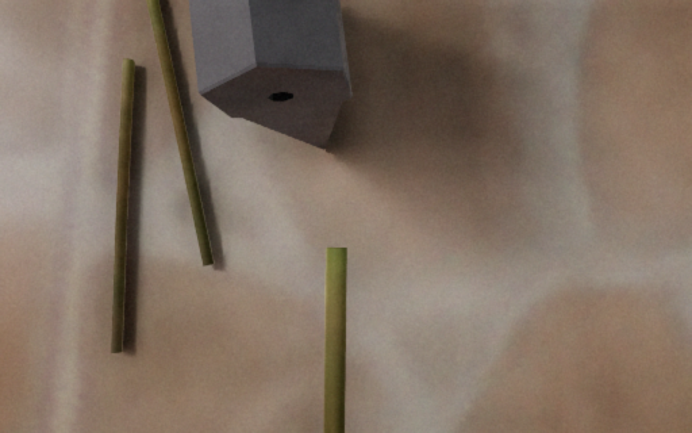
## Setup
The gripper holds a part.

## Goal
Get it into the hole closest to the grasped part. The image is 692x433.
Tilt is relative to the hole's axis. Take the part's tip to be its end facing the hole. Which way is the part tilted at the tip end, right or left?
Right

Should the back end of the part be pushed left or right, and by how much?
Right, 8°

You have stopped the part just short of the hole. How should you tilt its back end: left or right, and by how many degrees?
Right, 8°

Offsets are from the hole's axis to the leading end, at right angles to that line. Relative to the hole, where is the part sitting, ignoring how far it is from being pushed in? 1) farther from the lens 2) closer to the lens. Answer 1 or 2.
2

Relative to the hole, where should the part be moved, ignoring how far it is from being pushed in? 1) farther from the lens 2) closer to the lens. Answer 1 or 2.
1

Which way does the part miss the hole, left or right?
right

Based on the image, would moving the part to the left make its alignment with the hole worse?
No

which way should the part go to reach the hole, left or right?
left
